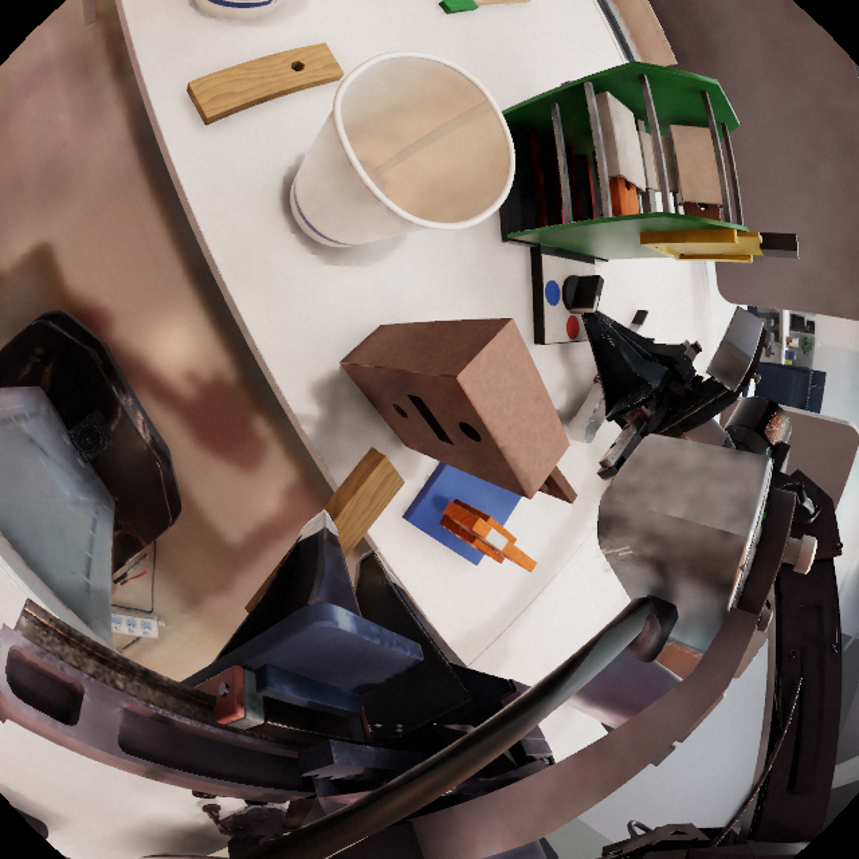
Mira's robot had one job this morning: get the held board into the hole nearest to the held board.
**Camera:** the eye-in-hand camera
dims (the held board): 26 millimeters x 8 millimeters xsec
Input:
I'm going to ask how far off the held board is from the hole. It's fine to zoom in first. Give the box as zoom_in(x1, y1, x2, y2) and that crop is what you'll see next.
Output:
zoom_in(280, 360, 510, 590)
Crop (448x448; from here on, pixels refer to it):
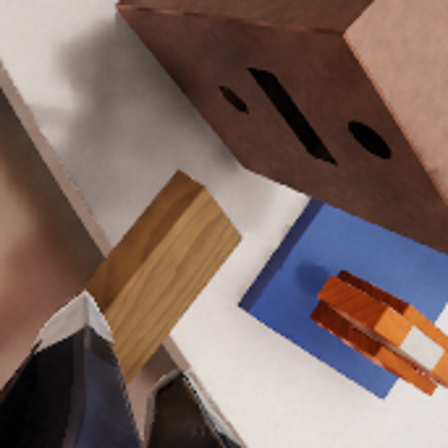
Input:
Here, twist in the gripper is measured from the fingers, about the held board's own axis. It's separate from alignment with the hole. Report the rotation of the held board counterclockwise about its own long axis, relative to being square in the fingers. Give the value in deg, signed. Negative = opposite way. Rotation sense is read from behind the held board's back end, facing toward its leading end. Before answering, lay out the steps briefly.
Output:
Across its leading end, its midline runs from (199, 196) to (227, 214)
Square in the fingers, that would run from (203, 200) to (223, 209)
So it's rolled about 27° clockwise
Final answer: -27
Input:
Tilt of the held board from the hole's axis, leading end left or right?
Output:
left
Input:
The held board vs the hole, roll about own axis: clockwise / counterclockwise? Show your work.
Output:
Across its leading end, its midline runs from (199, 196) to (227, 214)
Matched to the hole, that would run from (203, 200) to (223, 209)
So it's rolled about 26° clockwise
Final answer: clockwise
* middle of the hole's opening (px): (293, 117)
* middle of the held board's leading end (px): (213, 205)
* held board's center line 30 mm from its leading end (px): (122, 319)
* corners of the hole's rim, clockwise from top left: (245, 66), (272, 72), (339, 166), (311, 156)
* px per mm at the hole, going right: 4.7
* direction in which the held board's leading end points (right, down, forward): [0.59, -0.75, 0.29]
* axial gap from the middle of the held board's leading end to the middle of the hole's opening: 25.7 mm
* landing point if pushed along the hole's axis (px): (293, 118)
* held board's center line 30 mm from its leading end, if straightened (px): (114, 311)
